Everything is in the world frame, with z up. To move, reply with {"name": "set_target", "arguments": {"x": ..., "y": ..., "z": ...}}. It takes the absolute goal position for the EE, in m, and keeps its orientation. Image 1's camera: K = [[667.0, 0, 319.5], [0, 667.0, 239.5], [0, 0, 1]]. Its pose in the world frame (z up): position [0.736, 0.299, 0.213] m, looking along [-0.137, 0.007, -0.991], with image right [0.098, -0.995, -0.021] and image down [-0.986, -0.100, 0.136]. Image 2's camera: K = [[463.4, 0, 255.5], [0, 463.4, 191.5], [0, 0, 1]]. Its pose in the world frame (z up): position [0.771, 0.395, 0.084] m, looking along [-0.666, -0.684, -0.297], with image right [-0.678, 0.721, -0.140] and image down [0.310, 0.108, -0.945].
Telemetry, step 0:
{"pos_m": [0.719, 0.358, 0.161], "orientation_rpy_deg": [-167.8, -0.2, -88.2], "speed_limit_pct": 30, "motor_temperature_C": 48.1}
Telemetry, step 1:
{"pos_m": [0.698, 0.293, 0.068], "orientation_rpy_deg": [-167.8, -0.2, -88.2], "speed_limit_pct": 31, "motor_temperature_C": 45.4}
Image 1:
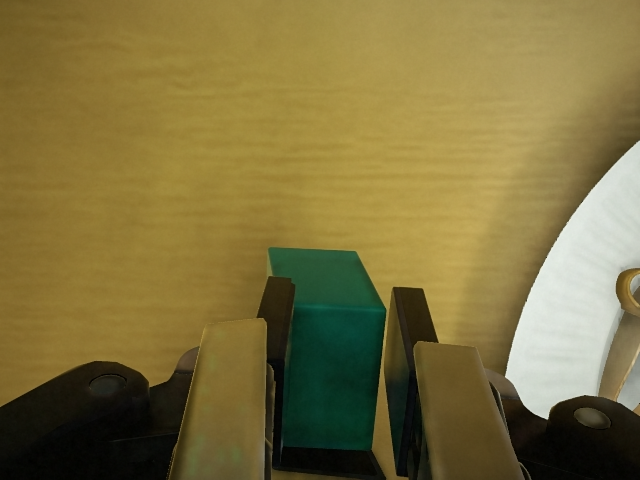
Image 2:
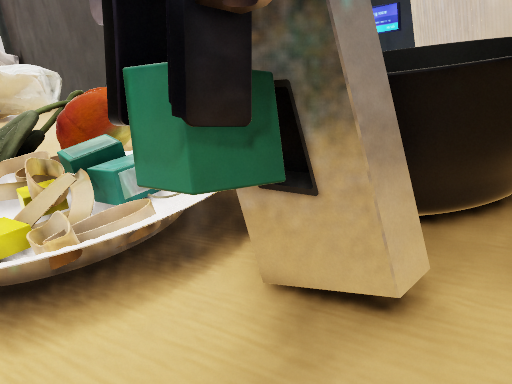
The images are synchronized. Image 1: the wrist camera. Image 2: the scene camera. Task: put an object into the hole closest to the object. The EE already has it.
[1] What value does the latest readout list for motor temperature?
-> 45.4 C
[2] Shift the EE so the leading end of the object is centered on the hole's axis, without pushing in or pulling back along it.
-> {"name": "set_target", "arguments": {"x": 0.698, "y": 0.291, "z": 0.062}}
